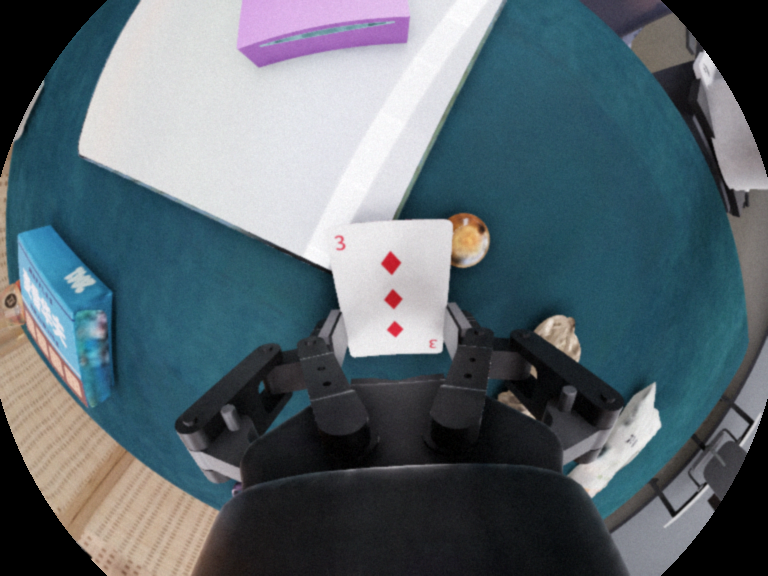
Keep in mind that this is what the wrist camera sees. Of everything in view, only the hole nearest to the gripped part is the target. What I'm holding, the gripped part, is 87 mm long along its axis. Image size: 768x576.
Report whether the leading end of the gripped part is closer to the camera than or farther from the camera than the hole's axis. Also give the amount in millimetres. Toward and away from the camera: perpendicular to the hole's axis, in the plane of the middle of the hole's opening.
Closer, 4.6 mm
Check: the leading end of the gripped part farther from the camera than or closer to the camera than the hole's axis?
Closer
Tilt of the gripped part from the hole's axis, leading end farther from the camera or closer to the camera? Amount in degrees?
Closer, 18°
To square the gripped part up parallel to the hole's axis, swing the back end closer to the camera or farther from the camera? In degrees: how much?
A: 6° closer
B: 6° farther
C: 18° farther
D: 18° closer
D
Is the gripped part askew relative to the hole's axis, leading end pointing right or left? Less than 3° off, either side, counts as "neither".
neither
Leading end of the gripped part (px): (388, 221)
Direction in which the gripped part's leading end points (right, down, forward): [-0.07, -0.81, -0.59]
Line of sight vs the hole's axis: 54°
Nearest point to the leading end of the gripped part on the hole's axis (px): (338, 225)
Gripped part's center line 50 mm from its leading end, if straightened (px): (395, 326)
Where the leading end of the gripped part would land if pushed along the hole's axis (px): (371, 23)
